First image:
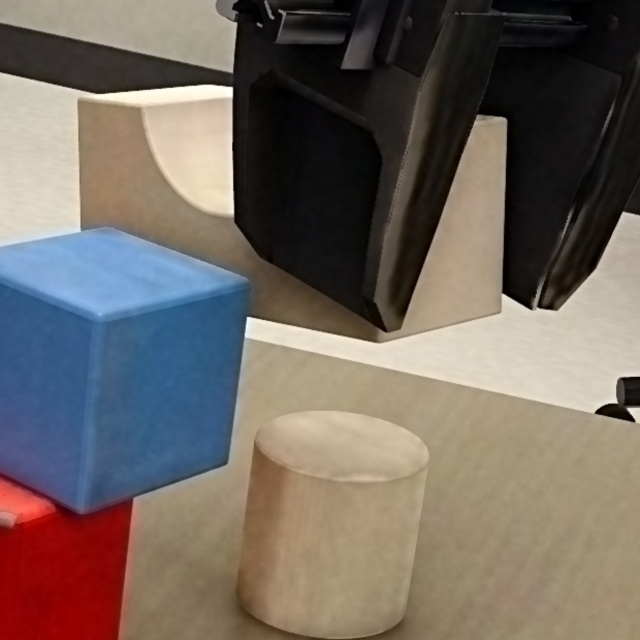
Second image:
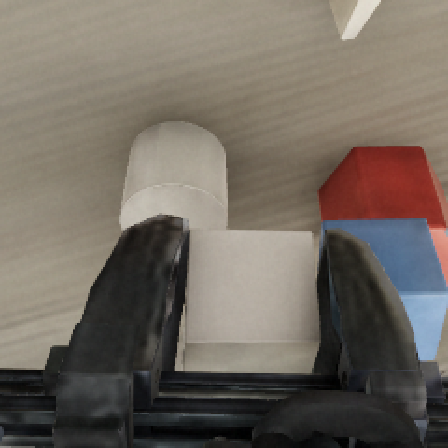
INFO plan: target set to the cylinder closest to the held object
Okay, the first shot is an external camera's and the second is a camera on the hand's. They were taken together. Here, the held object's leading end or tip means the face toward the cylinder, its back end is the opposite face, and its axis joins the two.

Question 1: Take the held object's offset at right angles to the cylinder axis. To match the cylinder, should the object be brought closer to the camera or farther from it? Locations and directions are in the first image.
Farther
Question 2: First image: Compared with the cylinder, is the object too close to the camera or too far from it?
Too close
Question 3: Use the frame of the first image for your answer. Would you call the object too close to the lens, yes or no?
Yes
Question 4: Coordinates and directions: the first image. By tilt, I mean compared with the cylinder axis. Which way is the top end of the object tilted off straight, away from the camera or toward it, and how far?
Away from the camera, 6.1 degrees
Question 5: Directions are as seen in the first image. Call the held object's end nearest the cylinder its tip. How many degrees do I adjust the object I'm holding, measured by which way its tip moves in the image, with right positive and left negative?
-7.5°
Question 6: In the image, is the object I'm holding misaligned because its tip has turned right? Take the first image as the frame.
Yes
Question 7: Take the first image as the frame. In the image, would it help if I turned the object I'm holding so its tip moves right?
No
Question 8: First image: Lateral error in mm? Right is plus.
-12 mm
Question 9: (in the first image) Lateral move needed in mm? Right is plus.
12 mm
